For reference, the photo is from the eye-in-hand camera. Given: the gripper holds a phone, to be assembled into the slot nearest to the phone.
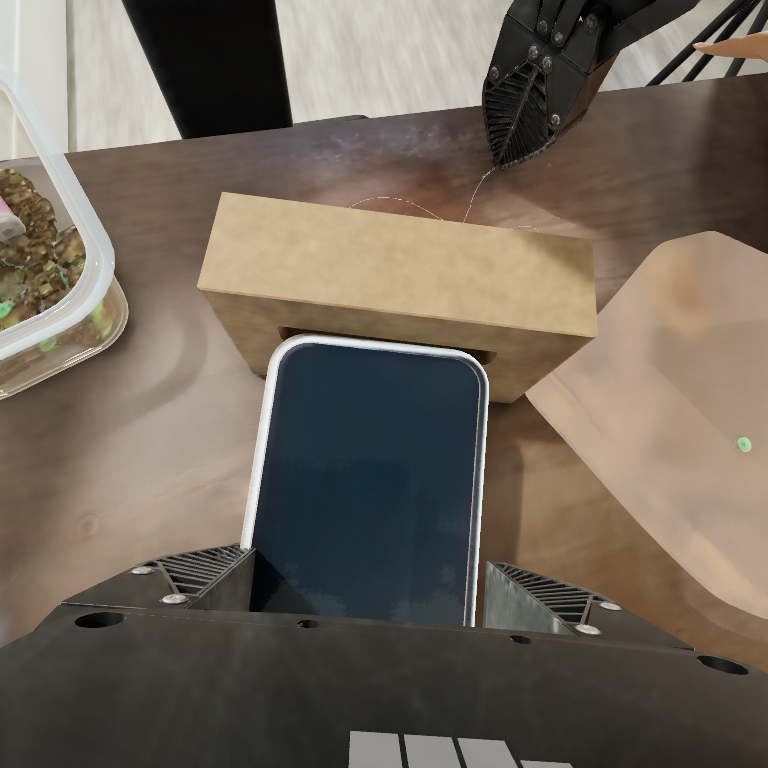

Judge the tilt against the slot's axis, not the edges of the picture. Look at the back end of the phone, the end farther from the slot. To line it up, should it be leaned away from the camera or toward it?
Toward it
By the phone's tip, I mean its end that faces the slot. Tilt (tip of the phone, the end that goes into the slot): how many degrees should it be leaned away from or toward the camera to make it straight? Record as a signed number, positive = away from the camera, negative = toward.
8.0°
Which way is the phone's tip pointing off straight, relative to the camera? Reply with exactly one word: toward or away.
toward
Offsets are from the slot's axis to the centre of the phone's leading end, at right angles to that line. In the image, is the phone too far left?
Yes
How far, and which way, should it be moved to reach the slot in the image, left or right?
1.6 mm right
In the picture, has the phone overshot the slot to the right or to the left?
It has overshot to the left.
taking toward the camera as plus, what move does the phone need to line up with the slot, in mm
-6.0 mm
